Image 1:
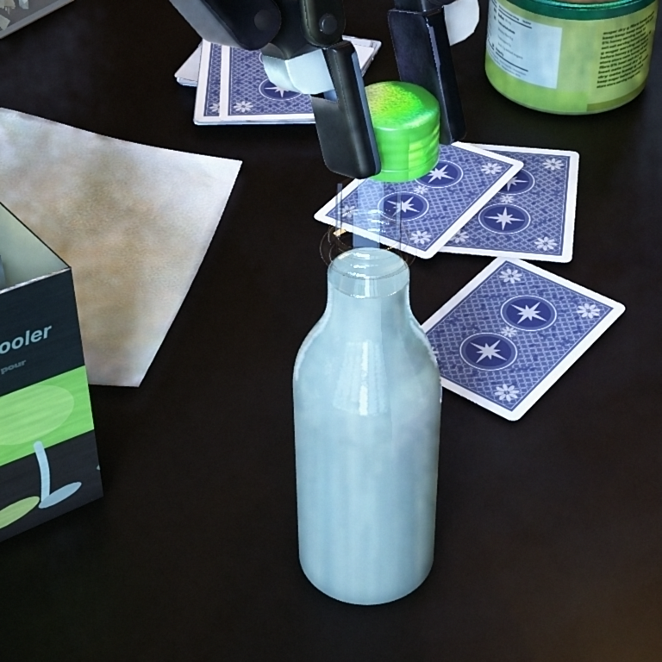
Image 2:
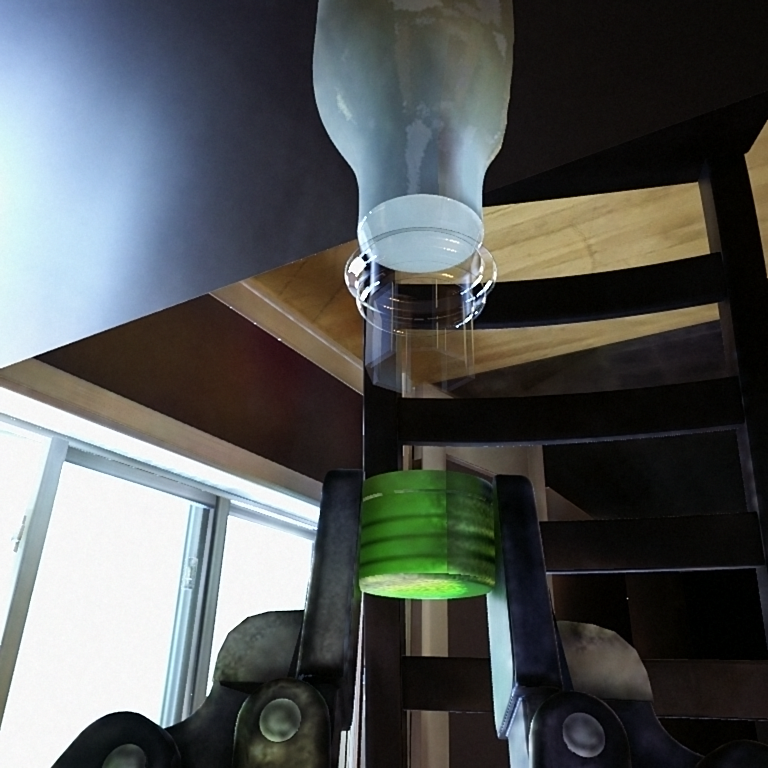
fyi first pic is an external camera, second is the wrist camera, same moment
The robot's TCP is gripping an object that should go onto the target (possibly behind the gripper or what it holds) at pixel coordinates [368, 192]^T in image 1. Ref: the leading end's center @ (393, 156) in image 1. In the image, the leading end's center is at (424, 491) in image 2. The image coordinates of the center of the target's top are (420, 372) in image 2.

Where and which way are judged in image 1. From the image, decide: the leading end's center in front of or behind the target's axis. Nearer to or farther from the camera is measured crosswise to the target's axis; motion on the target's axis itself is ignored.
in front
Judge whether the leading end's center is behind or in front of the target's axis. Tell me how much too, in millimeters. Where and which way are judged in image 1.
in front, 9 mm
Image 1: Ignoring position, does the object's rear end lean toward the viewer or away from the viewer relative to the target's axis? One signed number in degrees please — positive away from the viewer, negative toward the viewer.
1
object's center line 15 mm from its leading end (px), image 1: (393, 111)
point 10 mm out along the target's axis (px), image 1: (369, 164)
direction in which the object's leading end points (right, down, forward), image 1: [0.02, 0.76, 0.65]
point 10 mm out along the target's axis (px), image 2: (421, 423)
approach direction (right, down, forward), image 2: [0.02, -0.91, 0.42]
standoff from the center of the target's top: 19 mm
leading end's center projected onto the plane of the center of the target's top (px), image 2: (424, 397)
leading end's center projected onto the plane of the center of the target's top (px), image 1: (392, 210)
